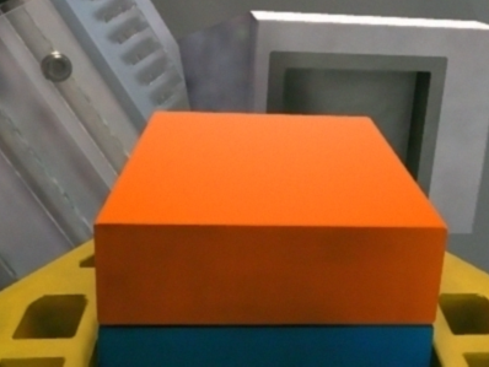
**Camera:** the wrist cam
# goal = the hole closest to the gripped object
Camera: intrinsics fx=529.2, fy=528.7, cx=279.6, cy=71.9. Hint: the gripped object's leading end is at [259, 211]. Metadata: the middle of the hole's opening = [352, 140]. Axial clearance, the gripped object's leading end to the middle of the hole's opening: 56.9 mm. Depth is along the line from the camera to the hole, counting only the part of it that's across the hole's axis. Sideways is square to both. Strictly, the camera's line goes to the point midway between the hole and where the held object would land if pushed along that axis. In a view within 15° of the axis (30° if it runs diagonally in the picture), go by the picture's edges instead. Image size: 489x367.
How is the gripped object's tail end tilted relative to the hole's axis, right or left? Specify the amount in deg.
4° left
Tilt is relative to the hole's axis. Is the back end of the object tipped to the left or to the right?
left
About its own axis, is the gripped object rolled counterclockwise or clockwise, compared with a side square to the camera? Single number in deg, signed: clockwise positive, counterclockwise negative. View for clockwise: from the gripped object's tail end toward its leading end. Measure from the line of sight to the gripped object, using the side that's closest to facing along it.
+5
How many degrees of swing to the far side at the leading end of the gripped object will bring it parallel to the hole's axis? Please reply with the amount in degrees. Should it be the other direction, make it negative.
-2
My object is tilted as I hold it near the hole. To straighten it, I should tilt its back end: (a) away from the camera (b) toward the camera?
a
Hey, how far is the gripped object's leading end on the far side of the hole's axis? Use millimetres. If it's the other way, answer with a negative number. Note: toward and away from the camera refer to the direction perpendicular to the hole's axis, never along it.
-22.1
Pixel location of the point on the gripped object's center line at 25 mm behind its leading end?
[262, 266]
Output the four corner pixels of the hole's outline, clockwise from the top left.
[284, 67], [431, 71], [413, 206], [275, 208]
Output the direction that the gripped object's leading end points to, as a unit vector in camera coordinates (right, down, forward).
[-0.06, -0.24, 0.97]
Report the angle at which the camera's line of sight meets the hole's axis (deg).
27
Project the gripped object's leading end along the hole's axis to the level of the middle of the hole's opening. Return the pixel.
[242, 136]
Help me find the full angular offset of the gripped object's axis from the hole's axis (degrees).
5
